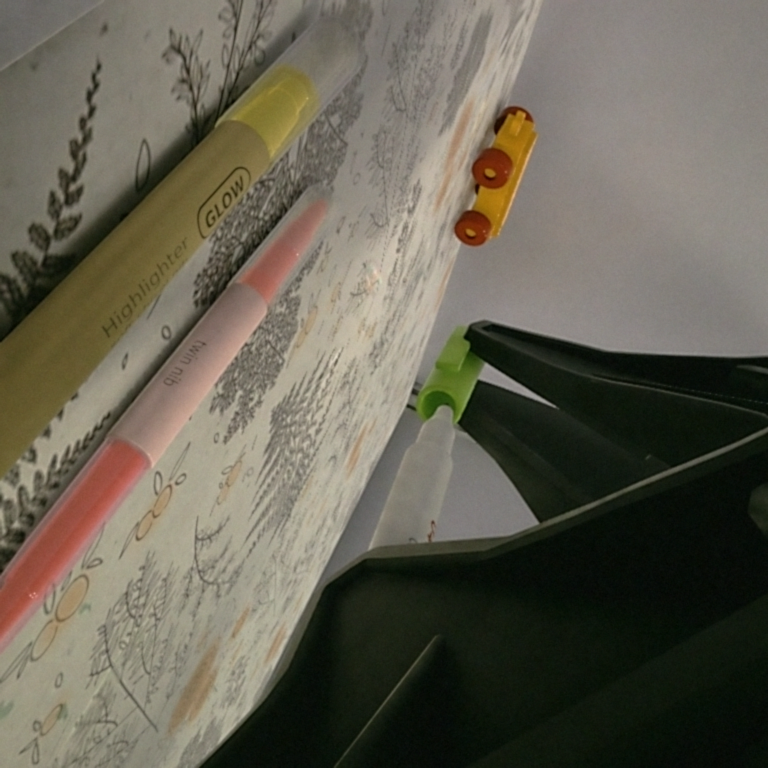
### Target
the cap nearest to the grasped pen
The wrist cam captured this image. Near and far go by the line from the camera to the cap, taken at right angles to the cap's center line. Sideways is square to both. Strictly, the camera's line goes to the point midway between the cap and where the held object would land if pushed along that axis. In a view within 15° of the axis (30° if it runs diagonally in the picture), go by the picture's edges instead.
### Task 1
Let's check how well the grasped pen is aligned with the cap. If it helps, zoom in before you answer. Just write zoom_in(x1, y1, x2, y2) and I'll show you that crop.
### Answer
zoom_in(420, 350, 550, 480)
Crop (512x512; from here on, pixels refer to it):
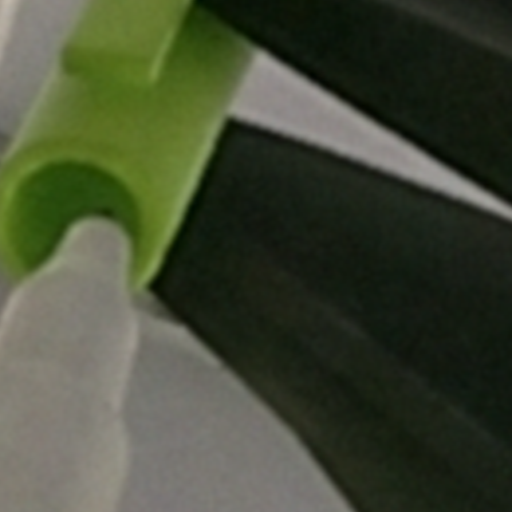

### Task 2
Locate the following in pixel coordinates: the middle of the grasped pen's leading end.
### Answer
(109, 212)

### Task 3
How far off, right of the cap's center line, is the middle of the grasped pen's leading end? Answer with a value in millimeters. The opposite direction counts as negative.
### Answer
1.5

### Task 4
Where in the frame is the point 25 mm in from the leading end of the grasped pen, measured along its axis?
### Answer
(28, 456)

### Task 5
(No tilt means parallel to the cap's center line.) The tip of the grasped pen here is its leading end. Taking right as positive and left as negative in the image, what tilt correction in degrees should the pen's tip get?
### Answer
4°

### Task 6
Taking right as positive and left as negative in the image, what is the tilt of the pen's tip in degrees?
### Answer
-4°

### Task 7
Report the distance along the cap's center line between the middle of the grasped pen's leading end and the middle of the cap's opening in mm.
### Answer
2.8 mm

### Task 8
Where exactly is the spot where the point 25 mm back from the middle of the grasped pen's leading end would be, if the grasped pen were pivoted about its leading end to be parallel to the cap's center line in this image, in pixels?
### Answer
(17, 398)

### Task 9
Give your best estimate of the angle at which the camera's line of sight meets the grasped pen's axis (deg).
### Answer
32 degrees

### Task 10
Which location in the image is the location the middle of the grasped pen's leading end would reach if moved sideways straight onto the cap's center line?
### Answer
(64, 243)

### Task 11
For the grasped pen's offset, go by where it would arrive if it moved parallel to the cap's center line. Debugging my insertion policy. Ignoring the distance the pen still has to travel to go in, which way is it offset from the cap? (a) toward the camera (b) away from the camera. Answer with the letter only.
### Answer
a

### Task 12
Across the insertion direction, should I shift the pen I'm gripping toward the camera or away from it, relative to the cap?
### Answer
I should shift it away from the camera.

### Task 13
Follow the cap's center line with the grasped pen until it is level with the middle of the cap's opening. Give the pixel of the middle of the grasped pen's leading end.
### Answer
(118, 194)

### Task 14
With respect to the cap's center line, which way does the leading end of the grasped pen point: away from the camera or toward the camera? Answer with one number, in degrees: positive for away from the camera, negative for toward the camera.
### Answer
-7

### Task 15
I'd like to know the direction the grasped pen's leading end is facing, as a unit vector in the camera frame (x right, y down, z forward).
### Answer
[0.24, -0.48, 0.84]

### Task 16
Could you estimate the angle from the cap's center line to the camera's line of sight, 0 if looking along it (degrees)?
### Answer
26 degrees

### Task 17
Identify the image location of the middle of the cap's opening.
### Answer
(73, 224)
